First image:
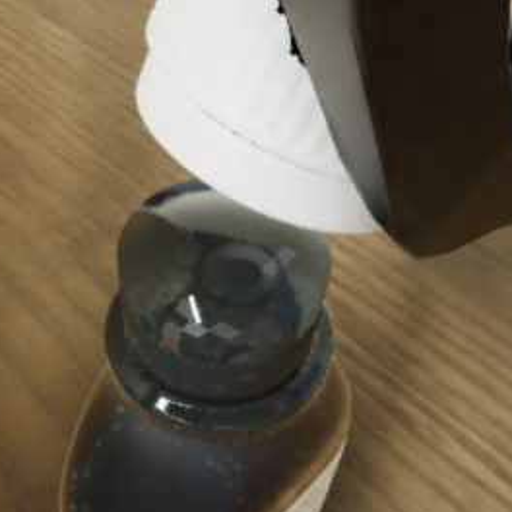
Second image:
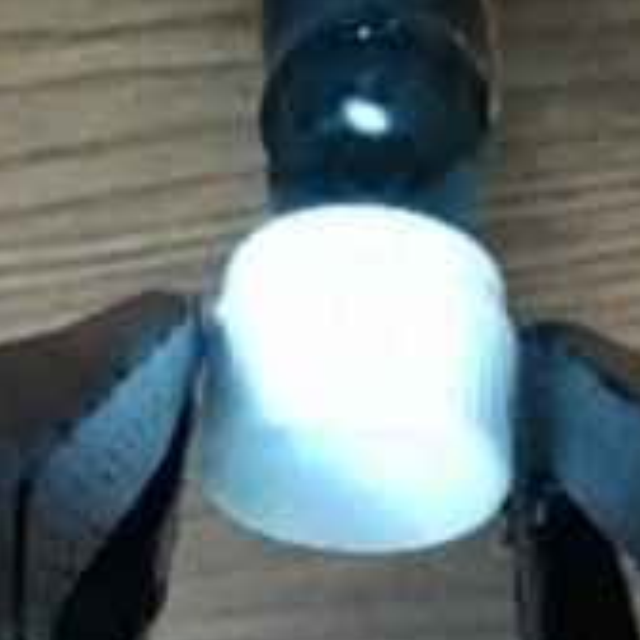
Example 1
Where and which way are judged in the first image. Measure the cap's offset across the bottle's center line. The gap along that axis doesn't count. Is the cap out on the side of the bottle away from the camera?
Yes
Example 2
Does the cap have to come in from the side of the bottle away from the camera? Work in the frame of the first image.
Yes
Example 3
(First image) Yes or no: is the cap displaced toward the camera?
No
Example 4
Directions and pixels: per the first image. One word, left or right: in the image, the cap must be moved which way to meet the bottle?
left
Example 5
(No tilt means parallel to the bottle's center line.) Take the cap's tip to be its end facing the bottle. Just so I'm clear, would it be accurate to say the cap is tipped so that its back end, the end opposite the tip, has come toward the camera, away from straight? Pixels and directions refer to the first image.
No
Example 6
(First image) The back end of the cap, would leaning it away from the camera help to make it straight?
No
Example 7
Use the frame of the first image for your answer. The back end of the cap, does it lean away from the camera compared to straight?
Yes
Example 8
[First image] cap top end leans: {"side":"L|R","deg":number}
{"side":"R","deg":18}
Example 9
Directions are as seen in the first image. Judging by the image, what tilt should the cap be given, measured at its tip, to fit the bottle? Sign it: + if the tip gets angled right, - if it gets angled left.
18°
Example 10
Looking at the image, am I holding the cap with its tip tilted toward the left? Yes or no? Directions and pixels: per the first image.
Yes
